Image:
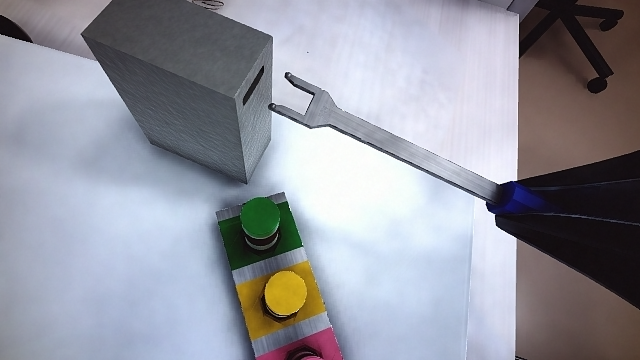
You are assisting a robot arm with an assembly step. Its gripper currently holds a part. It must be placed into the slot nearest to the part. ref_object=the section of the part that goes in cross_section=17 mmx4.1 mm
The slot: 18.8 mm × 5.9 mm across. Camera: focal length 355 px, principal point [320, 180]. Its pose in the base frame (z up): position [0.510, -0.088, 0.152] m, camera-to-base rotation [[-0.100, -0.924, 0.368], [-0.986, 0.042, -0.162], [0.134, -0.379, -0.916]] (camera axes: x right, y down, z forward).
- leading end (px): [276, 89]
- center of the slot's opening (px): [253, 85]
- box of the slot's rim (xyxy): [242, 65, 264, 105]
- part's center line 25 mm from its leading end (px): [335, 117]
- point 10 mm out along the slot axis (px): [277, 95]
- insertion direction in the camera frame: [-0.92, -0.39, 0.03]
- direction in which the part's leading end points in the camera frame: [-0.91, -0.42, -0.06]
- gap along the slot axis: 9 mm
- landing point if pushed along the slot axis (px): [254, 80]
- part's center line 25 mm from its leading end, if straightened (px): [336, 114]

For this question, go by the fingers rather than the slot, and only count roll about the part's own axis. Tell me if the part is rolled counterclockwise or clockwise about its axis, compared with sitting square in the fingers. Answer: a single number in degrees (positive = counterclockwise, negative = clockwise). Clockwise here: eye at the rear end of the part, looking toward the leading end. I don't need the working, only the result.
11

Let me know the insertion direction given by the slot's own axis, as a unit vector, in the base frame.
[0.46, 0.89, 0.00]

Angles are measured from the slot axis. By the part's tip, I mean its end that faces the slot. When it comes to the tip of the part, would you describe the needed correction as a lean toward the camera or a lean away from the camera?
Away

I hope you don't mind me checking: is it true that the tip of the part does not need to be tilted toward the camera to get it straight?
Yes

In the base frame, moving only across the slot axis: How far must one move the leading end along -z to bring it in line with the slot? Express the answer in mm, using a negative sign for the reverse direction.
2

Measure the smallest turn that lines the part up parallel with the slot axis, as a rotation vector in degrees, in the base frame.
[-5, 2, 0]

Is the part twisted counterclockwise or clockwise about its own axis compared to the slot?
counterclockwise

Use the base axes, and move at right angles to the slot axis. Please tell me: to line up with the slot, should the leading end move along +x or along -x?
-x

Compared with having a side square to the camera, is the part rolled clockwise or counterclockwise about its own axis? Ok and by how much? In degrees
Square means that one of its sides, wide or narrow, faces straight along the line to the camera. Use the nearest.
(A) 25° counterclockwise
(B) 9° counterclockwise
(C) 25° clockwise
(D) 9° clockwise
C
